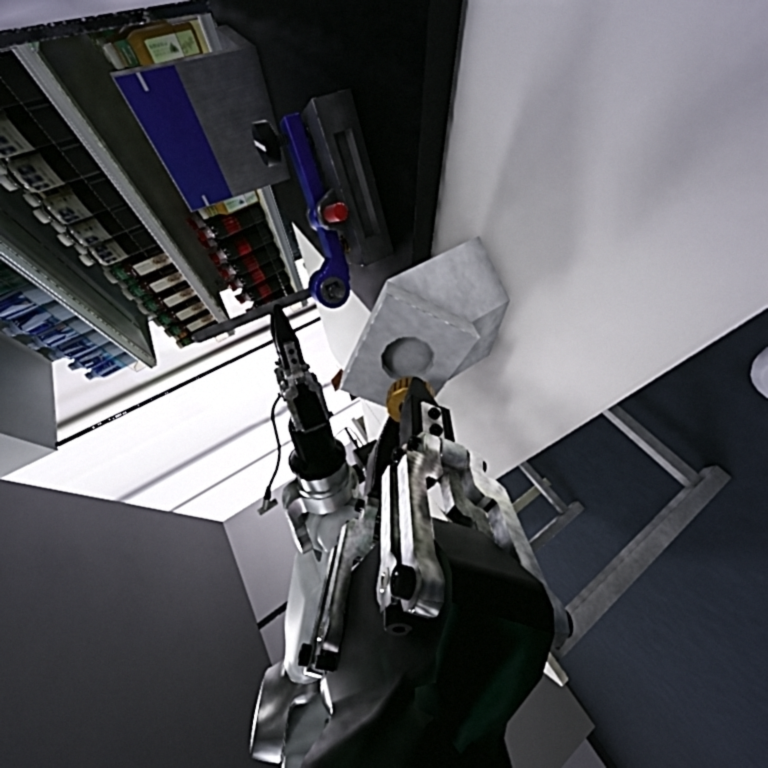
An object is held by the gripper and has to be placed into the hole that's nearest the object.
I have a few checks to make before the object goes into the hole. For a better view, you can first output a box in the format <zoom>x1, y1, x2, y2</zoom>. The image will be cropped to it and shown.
<zoom>350, 290, 500, 440</zoom>
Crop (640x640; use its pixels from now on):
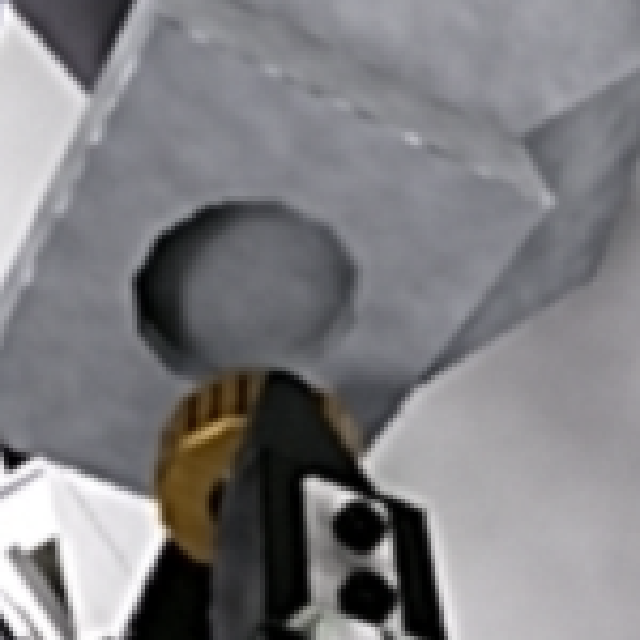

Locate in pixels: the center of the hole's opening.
x=245, y=301

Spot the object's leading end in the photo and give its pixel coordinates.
x=258, y=451

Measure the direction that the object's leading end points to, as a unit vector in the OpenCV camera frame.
[0.08, -0.58, 0.81]

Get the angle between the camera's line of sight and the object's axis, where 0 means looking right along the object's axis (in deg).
37.5°

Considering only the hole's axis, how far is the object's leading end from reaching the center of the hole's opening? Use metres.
0.0184 m

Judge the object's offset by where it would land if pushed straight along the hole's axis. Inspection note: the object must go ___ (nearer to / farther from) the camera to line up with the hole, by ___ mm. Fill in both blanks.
Nearer to, 13.9 mm

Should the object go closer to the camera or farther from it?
Closer
